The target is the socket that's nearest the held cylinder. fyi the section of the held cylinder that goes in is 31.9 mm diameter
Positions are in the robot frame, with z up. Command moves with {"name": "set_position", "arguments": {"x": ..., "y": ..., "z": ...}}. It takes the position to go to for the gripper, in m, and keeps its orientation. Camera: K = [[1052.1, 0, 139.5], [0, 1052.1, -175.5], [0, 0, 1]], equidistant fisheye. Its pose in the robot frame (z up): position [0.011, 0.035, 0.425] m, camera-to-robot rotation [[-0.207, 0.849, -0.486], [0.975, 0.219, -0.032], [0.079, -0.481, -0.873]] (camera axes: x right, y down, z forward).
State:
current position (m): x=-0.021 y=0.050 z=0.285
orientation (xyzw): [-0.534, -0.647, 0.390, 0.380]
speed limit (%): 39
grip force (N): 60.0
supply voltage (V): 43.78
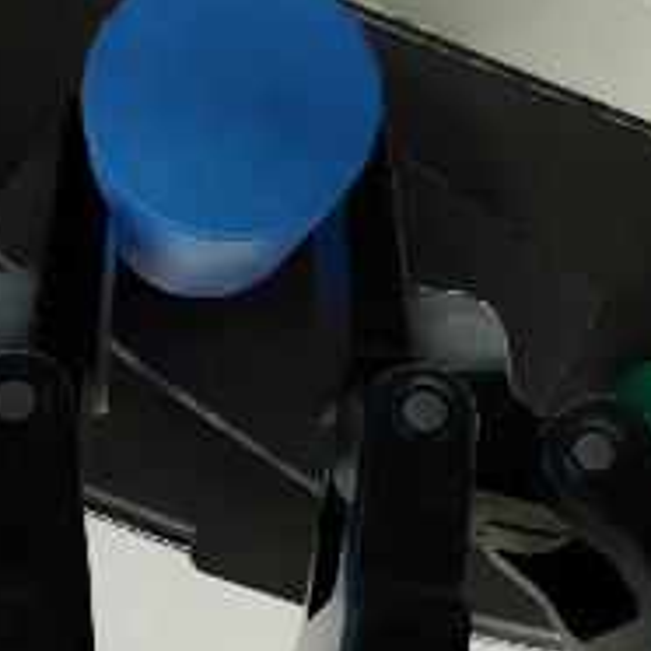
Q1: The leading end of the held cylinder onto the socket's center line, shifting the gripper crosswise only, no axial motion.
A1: {"name": "set_position", "arguments": {"x": -0.021, "y": 0.048, "z": 0.285}}
